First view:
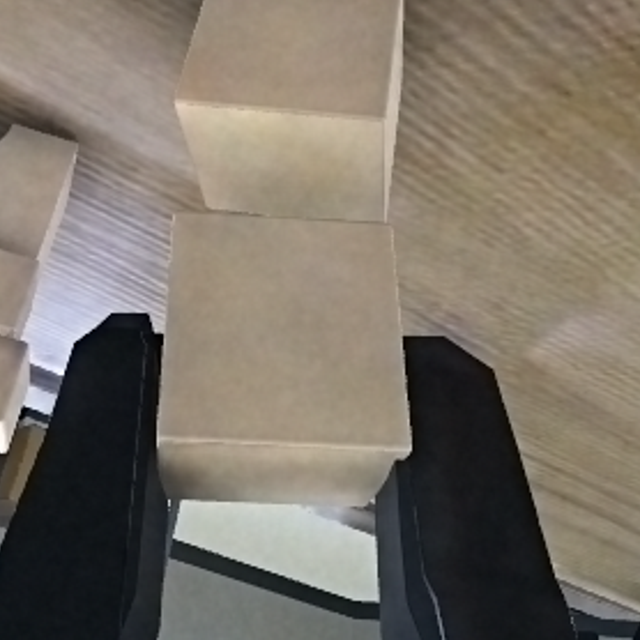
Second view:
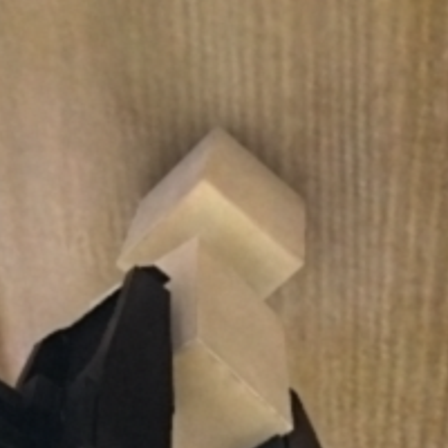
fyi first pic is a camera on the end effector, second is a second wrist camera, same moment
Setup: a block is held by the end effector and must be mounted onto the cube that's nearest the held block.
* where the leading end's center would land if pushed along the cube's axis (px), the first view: (286,188)
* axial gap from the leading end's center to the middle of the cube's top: 12.3 mm
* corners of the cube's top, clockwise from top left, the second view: (113,265), (203,178), (306,265), (214,345)
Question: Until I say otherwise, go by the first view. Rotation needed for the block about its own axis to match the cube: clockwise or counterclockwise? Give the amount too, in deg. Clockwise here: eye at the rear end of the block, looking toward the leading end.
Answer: 11.1° counterclockwise
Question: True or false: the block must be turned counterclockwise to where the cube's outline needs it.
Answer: True
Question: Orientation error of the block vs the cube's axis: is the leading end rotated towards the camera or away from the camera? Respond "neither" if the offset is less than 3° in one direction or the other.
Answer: neither
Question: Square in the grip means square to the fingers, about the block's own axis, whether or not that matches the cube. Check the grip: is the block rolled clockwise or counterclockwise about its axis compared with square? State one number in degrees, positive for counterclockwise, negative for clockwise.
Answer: -4.9
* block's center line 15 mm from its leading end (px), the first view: (272,362)
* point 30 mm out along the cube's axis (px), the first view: (247,367)
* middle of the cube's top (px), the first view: (285,170)
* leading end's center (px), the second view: (186,310)
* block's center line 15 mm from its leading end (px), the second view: (185,363)
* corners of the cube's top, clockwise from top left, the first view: (170,102), (387,119), (386,230), (204,210)
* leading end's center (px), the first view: (272,260)
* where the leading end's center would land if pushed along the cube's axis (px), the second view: (193,278)
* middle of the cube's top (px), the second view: (209,265)
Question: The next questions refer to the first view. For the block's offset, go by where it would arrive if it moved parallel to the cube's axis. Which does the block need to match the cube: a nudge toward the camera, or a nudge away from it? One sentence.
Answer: It needs a nudge toward the camera.
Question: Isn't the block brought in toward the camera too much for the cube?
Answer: No
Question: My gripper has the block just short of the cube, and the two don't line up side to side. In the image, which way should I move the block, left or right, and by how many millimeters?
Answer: Left, 0.7 mm
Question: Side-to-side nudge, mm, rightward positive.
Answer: -0.7 mm
